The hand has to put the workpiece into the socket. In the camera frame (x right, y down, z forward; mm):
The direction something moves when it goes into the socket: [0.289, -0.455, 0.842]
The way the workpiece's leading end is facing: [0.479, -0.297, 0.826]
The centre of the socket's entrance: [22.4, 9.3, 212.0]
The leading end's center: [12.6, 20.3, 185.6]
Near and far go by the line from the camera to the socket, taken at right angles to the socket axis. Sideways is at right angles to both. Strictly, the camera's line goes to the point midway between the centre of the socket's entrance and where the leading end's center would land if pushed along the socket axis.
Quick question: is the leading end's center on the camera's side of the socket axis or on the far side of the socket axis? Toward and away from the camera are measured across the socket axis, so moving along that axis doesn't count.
camera's side
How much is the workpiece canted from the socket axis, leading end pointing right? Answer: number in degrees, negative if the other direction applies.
13.7
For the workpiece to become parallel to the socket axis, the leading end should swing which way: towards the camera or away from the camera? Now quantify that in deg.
towards, 4.0°
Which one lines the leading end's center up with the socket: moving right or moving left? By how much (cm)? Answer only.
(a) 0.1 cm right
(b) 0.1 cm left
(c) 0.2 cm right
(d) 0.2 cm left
c
